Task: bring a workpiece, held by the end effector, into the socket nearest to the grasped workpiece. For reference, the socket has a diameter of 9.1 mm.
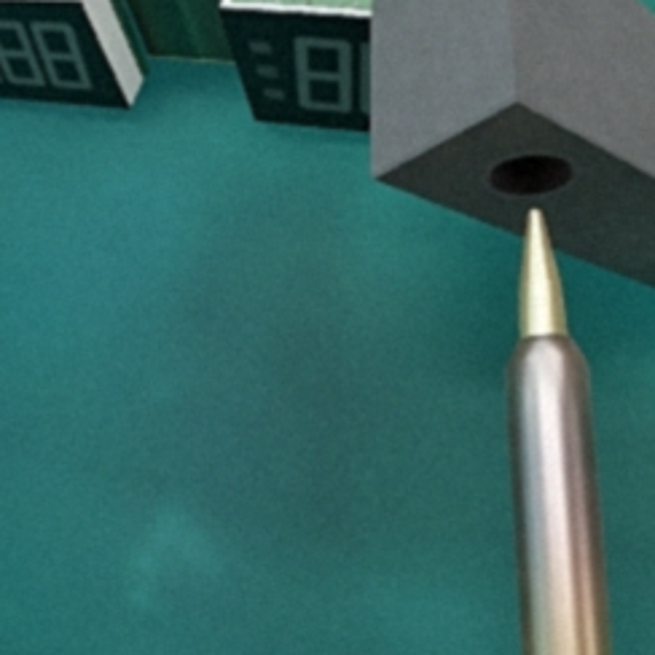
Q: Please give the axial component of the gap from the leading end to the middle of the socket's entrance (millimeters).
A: 6.2
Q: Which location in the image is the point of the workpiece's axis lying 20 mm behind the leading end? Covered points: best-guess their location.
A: (549, 406)
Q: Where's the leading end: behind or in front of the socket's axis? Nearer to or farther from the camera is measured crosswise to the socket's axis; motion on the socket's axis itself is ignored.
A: in front
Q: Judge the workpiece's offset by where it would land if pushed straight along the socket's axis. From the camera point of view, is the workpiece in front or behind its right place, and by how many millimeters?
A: In front, 4.9 mm
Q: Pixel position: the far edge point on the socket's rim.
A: (532, 194)
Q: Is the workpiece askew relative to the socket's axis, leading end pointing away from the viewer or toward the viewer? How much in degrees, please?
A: 0.6 degrees away
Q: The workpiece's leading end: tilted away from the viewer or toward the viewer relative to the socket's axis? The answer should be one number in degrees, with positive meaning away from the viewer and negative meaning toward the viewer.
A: +0.6
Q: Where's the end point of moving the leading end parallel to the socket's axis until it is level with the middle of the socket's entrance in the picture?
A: (529, 153)
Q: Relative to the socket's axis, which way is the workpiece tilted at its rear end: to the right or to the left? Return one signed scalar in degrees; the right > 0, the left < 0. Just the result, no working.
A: -1.2
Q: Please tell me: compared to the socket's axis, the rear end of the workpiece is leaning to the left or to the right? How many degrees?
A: 1.2 degrees left
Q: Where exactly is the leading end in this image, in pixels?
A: (534, 208)
